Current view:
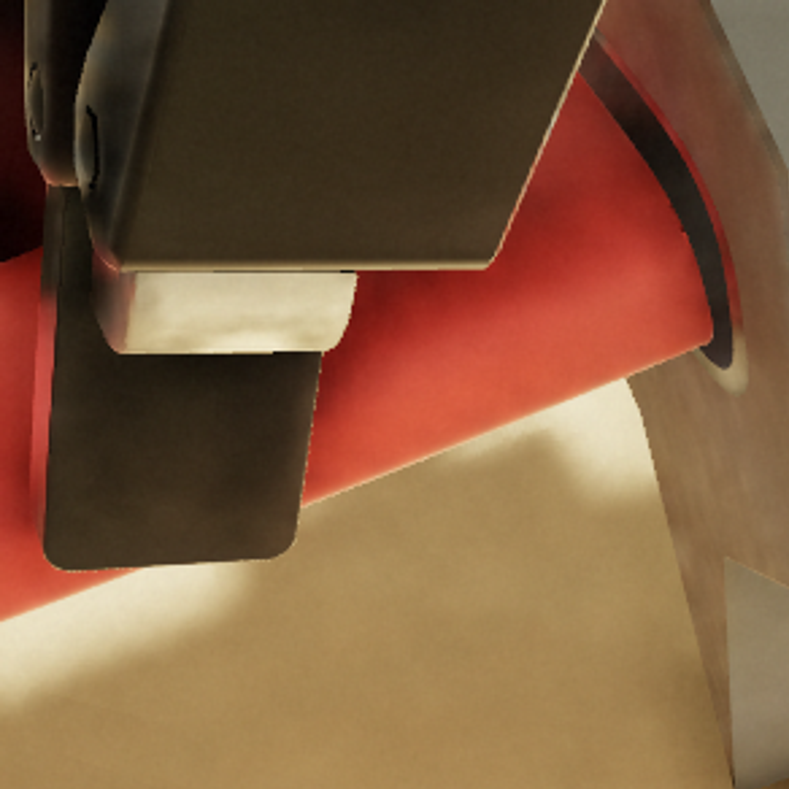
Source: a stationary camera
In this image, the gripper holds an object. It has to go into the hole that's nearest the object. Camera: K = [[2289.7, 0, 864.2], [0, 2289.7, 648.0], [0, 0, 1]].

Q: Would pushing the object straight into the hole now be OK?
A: Not yet. Swing the object's rear end 5° up in the image and 2° toward the camera, pivoting on its leading end. Then guide it straight in.
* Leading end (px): (629,186)
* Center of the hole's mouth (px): (638,184)
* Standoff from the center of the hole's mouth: 1.1 mm
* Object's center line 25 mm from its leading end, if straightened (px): (386,260)
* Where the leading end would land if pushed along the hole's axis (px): (640,183)
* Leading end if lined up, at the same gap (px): (628,187)
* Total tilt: 6°
